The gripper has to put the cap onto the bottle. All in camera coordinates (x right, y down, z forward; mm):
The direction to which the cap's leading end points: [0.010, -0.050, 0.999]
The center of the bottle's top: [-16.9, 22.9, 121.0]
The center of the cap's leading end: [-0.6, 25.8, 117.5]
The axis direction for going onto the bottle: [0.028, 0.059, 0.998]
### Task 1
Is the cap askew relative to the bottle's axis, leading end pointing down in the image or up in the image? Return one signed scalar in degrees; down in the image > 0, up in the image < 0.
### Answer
-6
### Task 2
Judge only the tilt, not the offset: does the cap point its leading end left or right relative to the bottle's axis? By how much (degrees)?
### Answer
Left, 1°
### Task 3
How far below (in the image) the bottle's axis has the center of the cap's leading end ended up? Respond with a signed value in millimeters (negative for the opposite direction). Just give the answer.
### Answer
+3.1
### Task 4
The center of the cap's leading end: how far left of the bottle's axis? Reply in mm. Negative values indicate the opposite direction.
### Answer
-16.4
